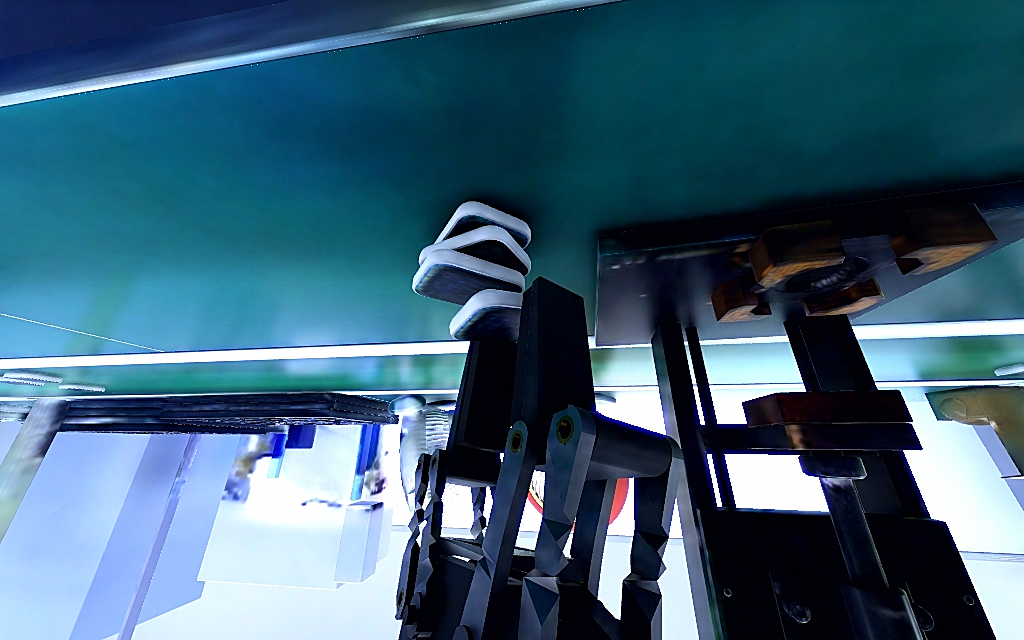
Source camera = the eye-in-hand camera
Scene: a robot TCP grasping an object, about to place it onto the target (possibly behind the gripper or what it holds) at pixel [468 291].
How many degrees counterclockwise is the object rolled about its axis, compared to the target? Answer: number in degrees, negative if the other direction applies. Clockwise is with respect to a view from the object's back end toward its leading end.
-0.5
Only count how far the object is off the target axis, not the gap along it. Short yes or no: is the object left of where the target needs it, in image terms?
No
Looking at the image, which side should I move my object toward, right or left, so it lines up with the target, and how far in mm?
Left, 18.2 mm
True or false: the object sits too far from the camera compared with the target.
False
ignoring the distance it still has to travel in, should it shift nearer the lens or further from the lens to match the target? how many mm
further from the lens, 2.6 mm
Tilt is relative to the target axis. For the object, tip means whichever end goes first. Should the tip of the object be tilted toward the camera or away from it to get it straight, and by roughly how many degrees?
Toward the camera, 2.7°
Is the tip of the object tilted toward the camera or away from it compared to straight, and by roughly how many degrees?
Away from the camera, 2.7°
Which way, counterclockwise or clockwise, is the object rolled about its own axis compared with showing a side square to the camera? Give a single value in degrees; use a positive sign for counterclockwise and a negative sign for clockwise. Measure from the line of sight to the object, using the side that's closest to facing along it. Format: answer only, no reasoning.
-35.3
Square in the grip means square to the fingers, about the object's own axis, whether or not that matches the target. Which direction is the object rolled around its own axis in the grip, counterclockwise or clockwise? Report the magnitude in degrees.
Counterclockwise, 0.5°
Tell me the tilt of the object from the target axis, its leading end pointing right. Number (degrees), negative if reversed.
-10.2
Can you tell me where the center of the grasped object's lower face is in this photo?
(506, 306)
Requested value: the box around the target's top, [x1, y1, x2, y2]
[413, 264, 522, 311]
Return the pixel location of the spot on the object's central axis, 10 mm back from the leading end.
(510, 326)
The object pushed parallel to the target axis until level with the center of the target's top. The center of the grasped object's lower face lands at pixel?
(506, 290)
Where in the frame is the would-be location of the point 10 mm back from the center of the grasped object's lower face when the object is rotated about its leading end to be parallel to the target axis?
(506, 327)
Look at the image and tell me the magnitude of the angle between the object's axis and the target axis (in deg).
10.5°
